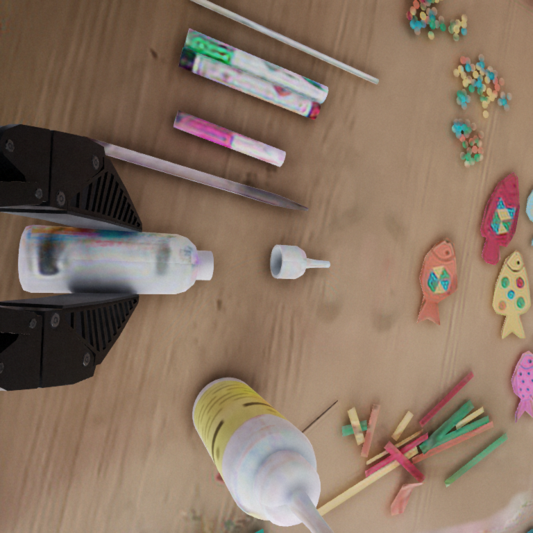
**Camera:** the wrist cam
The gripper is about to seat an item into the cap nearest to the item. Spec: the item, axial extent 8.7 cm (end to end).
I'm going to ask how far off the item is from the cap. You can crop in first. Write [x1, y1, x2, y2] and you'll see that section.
[80, 120, 350, 390]
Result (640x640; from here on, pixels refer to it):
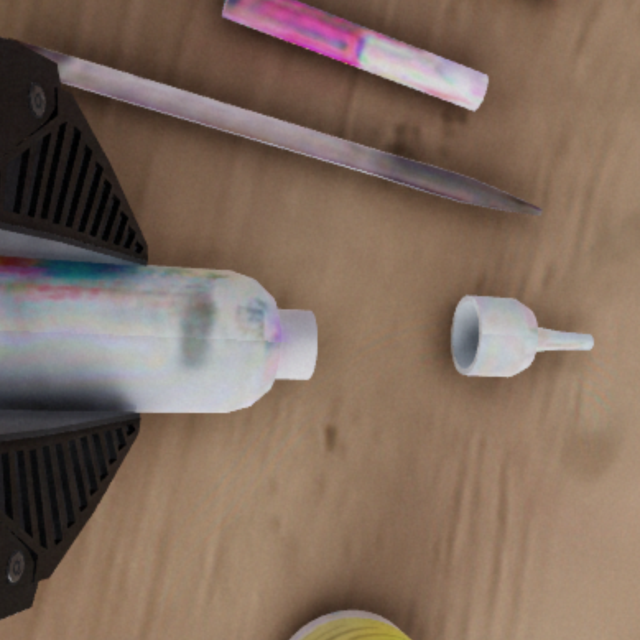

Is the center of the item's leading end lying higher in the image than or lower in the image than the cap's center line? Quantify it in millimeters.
4.3 mm lower

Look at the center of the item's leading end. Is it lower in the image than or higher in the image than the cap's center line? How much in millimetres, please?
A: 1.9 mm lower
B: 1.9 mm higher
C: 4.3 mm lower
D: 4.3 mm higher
C

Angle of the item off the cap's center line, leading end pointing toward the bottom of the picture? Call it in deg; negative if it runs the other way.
-1

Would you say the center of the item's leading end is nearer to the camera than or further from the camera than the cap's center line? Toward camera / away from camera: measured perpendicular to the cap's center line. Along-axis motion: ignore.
Nearer

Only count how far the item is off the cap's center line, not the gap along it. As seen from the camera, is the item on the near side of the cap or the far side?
near
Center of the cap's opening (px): (465, 335)
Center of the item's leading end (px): (308, 344)
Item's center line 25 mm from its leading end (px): (194, 340)
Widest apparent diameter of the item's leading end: 69 px
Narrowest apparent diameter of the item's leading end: 18 px
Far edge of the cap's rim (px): (453, 334)
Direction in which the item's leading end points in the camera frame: [0.92, 0.04, 0.38]
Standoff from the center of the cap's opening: 41.4 mm
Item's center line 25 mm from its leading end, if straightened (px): (194, 339)
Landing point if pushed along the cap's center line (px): (477, 353)
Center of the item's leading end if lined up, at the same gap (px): (301, 325)
